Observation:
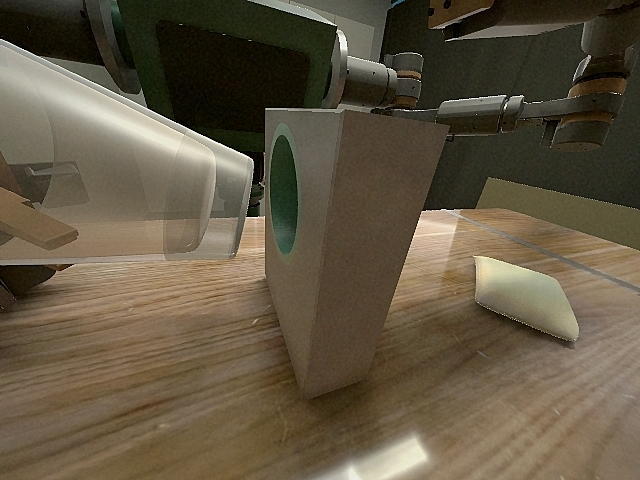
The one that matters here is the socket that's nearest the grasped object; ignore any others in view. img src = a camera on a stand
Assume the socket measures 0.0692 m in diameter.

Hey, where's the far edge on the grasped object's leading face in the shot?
[240, 209]
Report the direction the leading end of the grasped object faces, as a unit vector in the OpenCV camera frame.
[0.91, 0.17, 0.39]
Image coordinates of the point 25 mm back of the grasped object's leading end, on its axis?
[196, 199]
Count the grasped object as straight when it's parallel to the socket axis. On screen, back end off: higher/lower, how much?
Higher, 14°
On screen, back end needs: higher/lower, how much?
Lower, 14°
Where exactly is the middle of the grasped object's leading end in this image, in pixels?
[243, 209]
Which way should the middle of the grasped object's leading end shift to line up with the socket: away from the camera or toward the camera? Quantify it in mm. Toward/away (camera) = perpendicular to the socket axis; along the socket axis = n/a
Can't tell exactly from this view: probably between 8 mm toward and 4 mm away. A closer look or another angle would help.
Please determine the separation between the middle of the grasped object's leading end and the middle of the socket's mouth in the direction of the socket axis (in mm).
21
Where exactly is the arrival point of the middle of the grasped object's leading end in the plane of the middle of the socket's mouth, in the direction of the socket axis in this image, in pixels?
[279, 209]
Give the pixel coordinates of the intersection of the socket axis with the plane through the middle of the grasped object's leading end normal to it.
[243, 198]
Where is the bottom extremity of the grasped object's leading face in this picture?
[234, 258]
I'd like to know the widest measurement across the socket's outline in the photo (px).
121
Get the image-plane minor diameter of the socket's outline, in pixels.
28
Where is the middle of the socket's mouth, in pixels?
[280, 197]
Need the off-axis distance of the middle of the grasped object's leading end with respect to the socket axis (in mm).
9
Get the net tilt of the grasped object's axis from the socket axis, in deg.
14
